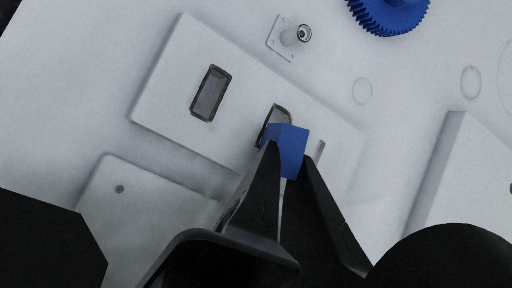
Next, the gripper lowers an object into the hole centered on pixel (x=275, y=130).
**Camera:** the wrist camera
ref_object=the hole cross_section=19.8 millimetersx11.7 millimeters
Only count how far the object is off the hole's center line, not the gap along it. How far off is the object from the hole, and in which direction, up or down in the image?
9 mm down
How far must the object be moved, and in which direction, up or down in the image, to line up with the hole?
9 mm up
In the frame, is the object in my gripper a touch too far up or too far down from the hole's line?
down
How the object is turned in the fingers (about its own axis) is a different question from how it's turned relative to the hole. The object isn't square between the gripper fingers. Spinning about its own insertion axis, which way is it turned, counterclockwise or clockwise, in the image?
counterclockwise
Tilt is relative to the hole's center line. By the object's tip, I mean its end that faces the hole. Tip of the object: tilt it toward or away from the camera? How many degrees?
Toward, 11.1°
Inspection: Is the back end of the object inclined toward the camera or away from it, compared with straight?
The back end is inclined 11.1° toward the camera.
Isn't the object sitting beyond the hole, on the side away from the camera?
No
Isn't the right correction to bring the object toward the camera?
No
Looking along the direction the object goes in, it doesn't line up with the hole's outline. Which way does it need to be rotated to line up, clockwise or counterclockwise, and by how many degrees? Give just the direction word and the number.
clockwise 12.1
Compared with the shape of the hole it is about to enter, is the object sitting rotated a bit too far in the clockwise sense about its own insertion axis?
No
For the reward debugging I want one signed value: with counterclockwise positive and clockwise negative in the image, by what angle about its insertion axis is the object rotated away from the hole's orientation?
12.1°
